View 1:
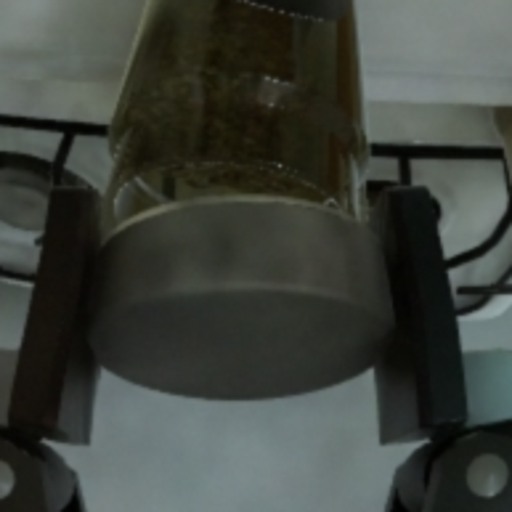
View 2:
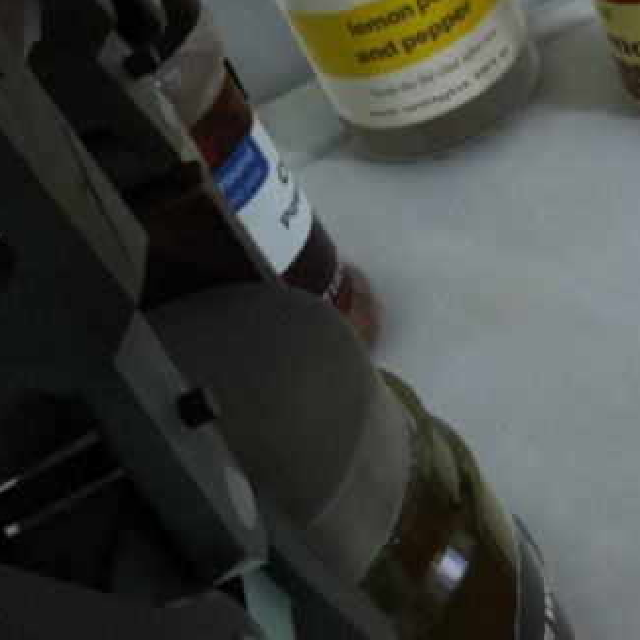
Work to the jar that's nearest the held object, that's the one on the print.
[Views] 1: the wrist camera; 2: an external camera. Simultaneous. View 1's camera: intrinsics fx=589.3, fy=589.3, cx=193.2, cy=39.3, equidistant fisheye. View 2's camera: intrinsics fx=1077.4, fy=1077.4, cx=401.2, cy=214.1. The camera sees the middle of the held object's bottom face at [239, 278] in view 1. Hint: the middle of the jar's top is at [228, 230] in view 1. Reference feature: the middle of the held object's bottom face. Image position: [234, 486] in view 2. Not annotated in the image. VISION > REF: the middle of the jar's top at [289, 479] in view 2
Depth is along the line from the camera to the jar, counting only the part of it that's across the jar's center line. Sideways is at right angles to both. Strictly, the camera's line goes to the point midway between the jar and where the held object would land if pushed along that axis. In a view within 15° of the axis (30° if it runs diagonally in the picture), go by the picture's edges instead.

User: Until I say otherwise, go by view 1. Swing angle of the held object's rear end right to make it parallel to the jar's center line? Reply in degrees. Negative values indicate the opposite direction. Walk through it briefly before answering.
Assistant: Leading end at [239, 278]
10 mm back along its center line: [239, 336]
If it were straight, that would be at [232, 338]
The difference has a component of 6.7 px right
At about 6.87 px/mm, that's 6.7 / 6.87 = 1.0 mm
Its rear end leans asin(1.0 / 10) = 6° that way, so its leading end points left
Final answer: -6
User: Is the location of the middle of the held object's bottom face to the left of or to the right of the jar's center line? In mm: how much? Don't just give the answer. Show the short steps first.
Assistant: Leading end at [239, 278], jar at [228, 230]
Gap along the axis ≈ 5.6 mm
Pushed straight on, it lands at [242, 247]
Its miss has a component of 16.2 px right
Scale that way ≈ 6.43 px/mm
Offset = 16.2 / 6.43 = 2.5 mm
Final answer: right, 2.5 mm
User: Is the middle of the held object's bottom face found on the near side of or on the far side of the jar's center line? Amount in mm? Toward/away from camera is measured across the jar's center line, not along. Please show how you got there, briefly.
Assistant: View 1: leading end at [239, 278], jar at [228, 230]
View 2: leading end at [234, 486], jar at [289, 479]
Let g be the gap along the axis, d the offset away from view 1's camera, and s the offset to the right in view 1
s ≈ 2.5 mm
In view 1 it looks 7.3 mm out along the axis: 0.88 g + 0.47 d - 0.01 s = 7.3
In view 2 it looks -5.8 mm across the axis (right is positive): -0.92 d - 0.39 s = -5.8
Solving: g = 5.5 mm, d = 5.2 mm
Final answer: far side, 5.2 mm
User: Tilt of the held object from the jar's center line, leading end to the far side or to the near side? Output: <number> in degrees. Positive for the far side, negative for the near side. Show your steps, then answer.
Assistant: Leading end at [239, 278]
10 mm back along its center line: [239, 336]
If it were straight, that would be at [232, 338]
The difference has a component of 2.0 px to the near side
At about 2.02 px/mm, that's 2.0 / 2.02 = 1.0 mm
Its rear end leans asin(1.0 / 10) = 6° that way, so its leading end points to the far side
Final answer: 6
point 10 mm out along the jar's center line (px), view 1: [220, 290]
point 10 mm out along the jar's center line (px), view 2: [254, 433]
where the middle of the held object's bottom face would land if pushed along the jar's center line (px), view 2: [254, 511]
